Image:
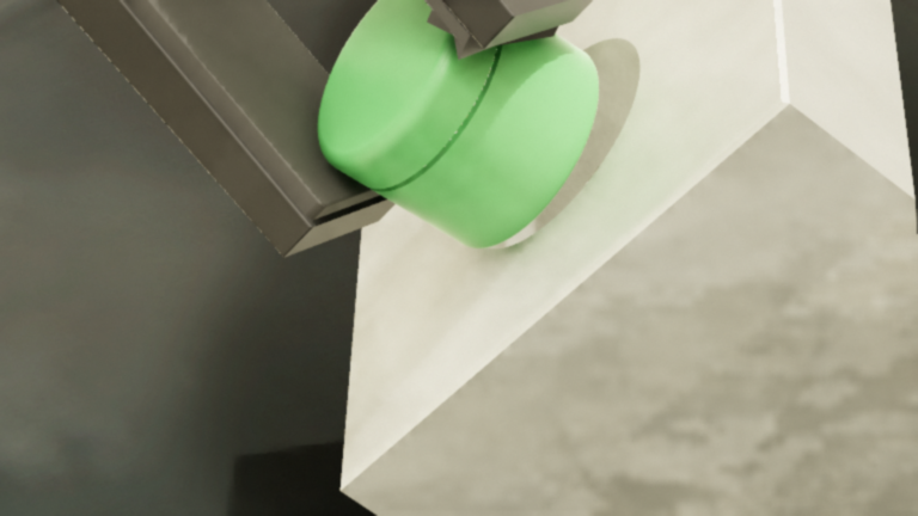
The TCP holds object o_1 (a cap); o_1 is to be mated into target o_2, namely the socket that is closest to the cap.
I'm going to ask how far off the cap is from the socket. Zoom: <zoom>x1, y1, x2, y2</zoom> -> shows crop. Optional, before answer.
<zoom>220, 0, 720, 500</zoom>
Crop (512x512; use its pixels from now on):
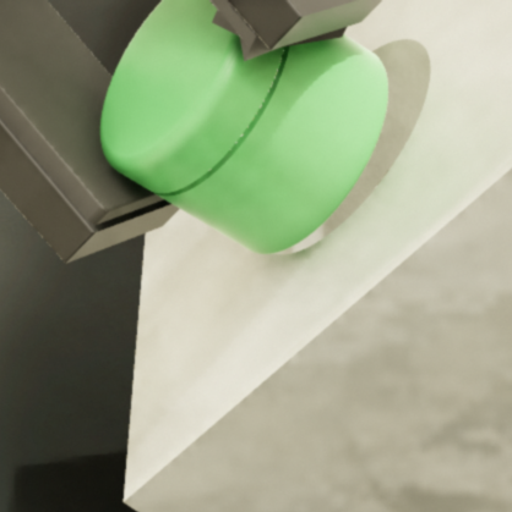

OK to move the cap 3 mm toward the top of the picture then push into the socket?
No. Swing the cap's rear end 4° toward the top of the picture and 5° to the far side, pivoting on its leading end. Then make that move, and slide it straight in.
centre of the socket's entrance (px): [342, 146]
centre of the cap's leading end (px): [312, 152]
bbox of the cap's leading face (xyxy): [236, 50, 390, 255]
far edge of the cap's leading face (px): [270, 121]
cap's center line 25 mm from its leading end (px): [171, 64]
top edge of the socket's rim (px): [419, 42]
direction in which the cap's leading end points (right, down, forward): [0.76, 0.46, 0.46]
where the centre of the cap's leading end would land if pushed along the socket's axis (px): [329, 164]
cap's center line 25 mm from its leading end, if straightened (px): [173, 51]
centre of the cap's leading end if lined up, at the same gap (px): [325, 133]
